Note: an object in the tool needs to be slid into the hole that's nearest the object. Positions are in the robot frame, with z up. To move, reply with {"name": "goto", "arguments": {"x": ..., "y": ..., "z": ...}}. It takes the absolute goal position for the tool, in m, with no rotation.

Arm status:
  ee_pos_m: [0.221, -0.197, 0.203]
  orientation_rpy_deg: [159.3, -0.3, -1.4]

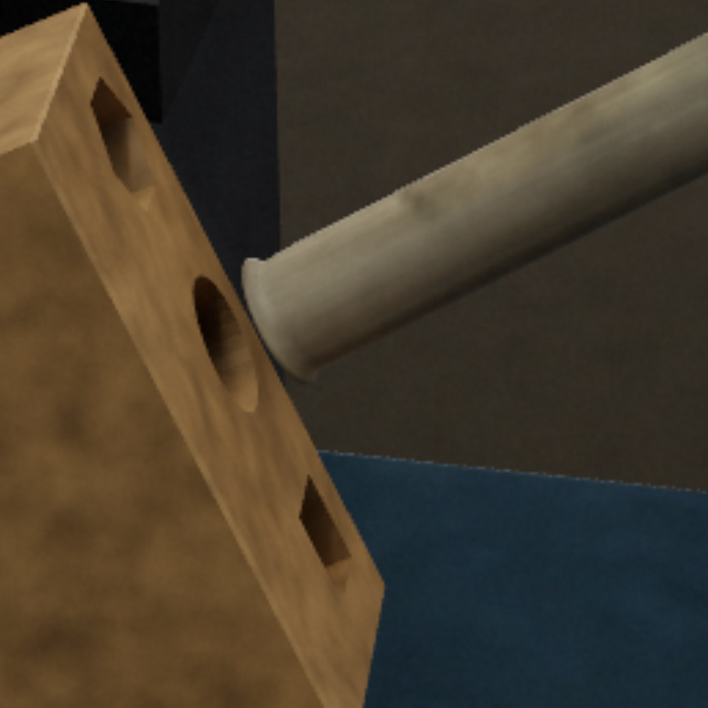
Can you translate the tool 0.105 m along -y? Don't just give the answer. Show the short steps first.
Now at [0.221, -0.197, 0.203]
Move by [0.000, -0.105, 0.000]
x: 0.221 + 0.000 = 0.221
y: -0.197 - 0.105 = -0.302
z: 0.203 + 0.000 = 0.203
Answer: {"name": "goto", "arguments": {"x": 0.221, "y": -0.302, "z": 0.203}}
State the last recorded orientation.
[159.3, -0.3, -1.4]
